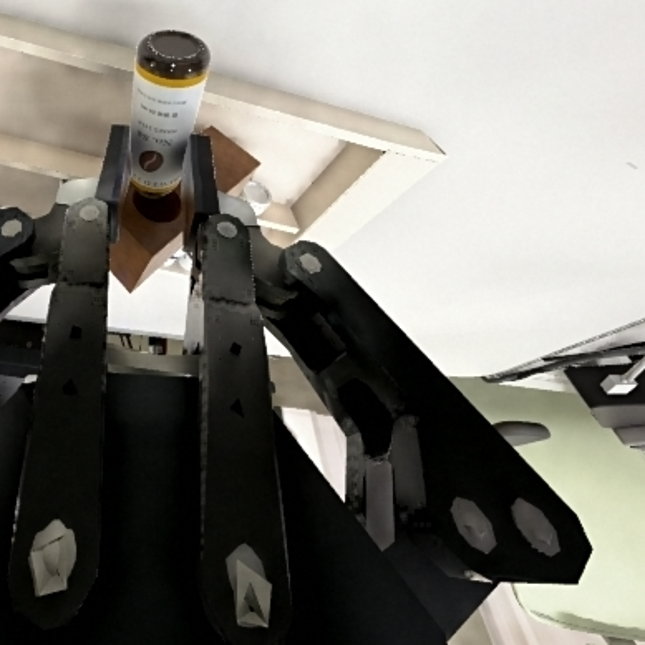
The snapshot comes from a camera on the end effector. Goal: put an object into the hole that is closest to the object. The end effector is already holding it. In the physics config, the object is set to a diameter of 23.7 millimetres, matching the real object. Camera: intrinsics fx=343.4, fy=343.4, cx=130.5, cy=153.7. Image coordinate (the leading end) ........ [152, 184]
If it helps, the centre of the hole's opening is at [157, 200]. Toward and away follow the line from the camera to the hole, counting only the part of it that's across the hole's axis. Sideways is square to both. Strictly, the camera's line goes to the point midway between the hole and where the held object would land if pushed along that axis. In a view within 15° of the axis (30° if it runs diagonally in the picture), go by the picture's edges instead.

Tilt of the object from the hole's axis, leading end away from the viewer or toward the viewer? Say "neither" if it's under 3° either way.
away
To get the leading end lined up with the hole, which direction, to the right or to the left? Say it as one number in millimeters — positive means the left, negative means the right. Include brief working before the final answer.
Leading end at [152, 184], hole at [157, 200]
Gap along the axis ≈ 8.8 mm
Pushed straight in, it lands at [146, 196]
Its miss has a component of 11.6 px to the left
Scale that way ≈ 2.15 px/mm
Offset = 11.6 / 2.15 = 5.4 mm
Answer: -5.4
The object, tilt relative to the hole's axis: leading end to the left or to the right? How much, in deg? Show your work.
Leading end at [152, 184]
50 mm back along its center line: [166, 94]
If it were straight, that would be at [193, 94]
The difference has a component of 23.5 px to the left
At about 2.86 px/mm, that's 23.5 / 2.86 = 8.2 mm
Its tail end leans asin(8.2 / 50) = 9° that way, so its leading end points to the right
Answer: right, 9°
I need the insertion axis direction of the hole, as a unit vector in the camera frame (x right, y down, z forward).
[-0.25, 0.69, 0.68]
